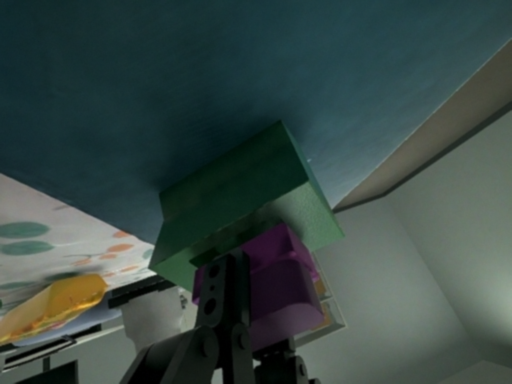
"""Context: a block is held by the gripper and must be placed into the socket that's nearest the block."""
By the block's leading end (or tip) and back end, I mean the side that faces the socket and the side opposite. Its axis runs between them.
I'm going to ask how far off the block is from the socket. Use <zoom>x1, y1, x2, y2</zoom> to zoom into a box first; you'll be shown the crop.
<zoom>120, 144, 360, 384</zoom>
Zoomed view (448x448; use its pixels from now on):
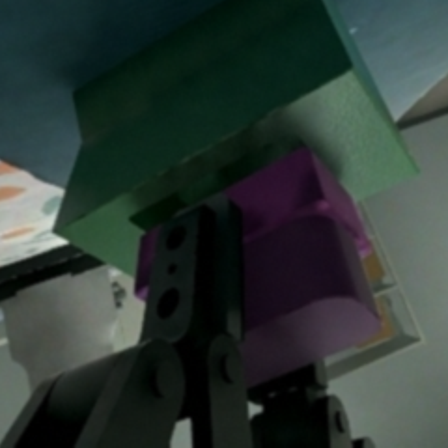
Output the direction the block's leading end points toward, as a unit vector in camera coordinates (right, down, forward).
[-0.11, -0.59, 0.80]
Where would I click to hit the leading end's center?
(246, 218)
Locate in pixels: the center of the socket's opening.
(235, 204)
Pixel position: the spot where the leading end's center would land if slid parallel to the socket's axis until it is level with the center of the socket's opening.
(245, 202)
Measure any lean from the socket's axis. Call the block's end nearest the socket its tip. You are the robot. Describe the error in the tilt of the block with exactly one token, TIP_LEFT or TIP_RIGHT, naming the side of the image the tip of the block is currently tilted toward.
TIP_LEFT
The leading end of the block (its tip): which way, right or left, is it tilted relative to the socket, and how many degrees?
Left, 1.8°
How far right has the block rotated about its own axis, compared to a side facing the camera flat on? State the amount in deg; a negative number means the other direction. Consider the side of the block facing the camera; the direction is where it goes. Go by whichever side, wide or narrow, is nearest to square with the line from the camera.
-30.2
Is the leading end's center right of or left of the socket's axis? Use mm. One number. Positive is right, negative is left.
3
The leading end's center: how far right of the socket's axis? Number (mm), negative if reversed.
3
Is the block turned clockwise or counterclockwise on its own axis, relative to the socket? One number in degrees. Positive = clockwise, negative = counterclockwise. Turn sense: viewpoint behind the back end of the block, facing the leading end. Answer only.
-0.4
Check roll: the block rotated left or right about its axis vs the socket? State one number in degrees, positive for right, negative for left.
-0.4
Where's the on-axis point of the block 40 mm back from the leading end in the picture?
(262, 352)
